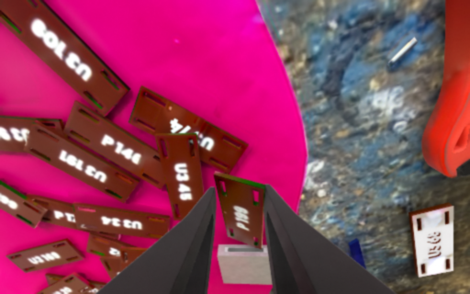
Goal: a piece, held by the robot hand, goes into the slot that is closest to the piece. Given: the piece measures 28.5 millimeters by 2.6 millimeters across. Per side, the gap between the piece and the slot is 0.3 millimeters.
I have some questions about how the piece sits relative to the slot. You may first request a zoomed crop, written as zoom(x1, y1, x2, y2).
zoom(190, 130, 350, 290)
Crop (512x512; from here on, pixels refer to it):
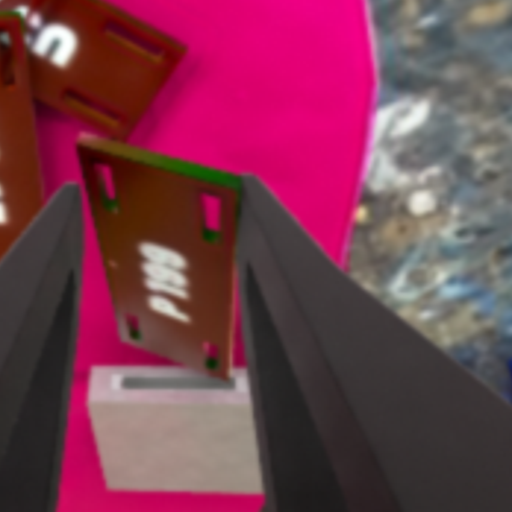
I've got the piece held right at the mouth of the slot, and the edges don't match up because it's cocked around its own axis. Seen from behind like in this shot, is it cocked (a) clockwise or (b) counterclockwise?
a
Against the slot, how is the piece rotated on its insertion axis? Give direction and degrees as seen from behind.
Clockwise 20°
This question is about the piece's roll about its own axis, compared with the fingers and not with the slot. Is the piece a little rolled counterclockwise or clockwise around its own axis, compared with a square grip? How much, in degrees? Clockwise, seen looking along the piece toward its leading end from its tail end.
clockwise, 21 deg
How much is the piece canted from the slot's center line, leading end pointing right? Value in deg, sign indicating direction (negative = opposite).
1
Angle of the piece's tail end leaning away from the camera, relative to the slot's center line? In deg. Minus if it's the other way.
-7
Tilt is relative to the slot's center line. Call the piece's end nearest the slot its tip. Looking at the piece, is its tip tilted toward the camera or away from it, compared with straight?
away
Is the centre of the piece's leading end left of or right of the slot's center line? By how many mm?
0 mm
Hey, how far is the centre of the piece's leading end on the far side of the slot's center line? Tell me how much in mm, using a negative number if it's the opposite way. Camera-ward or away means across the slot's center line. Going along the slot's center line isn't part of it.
2
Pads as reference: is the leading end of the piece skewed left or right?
right
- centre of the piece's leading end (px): [175, 355]
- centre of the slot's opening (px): [178, 383]
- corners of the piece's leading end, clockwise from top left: [125, 331], [231, 371], [228, 382], [121, 340]
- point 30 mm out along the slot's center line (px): [174, 317]
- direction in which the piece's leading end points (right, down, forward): [0.07, 0.73, 0.68]
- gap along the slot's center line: 9 mm
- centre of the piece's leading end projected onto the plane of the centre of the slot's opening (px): [176, 375]
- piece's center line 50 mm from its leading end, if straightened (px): [166, 226]
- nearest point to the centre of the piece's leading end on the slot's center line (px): [177, 364]
